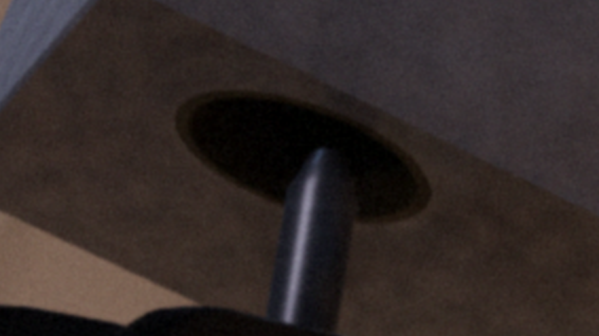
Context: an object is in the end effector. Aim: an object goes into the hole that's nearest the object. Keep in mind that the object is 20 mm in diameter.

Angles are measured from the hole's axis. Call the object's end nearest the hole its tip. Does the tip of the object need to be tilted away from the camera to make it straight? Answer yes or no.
yes

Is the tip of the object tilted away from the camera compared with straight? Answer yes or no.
no

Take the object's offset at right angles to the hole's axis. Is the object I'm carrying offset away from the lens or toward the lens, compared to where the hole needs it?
It's offset toward the lens.

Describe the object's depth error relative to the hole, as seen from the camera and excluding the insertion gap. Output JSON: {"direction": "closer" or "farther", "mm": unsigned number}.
{"direction": "closer", "mm": 7.1}

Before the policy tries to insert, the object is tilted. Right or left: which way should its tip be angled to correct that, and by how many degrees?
Right, 9.1 degrees

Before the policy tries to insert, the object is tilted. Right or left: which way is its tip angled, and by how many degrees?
Left, 9.1 degrees
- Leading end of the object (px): (329, 151)
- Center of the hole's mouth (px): (300, 159)
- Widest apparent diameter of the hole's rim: 239 px
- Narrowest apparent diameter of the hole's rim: 95 px
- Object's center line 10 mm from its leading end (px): (311, 263)
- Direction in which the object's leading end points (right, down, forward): [0.20, -0.94, 0.28]
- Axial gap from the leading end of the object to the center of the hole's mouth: 1.5 mm
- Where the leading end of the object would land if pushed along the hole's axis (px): (335, 135)
